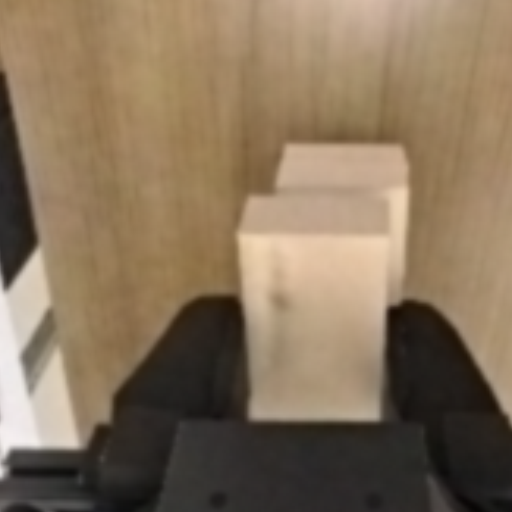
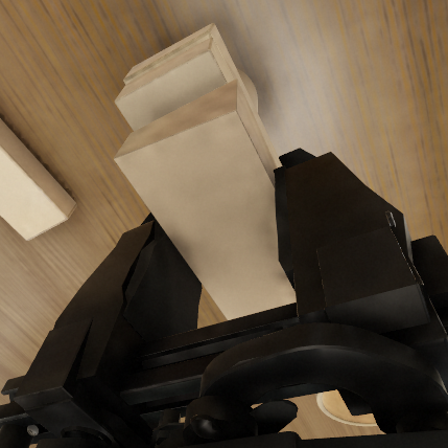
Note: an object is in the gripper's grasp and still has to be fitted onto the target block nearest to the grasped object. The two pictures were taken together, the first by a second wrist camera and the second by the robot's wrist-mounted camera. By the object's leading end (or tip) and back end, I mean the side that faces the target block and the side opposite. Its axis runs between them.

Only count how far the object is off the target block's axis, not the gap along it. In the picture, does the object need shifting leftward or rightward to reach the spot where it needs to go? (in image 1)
It needs shifting rightward.

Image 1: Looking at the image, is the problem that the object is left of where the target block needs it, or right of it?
It's left of it.

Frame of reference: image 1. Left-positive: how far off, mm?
5.5 mm

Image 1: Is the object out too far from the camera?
No

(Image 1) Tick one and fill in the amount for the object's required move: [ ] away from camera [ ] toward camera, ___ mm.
Away from camera, 6.0 mm

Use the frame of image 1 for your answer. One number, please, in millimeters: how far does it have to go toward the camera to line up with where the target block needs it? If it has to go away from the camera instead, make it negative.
-6.0 mm
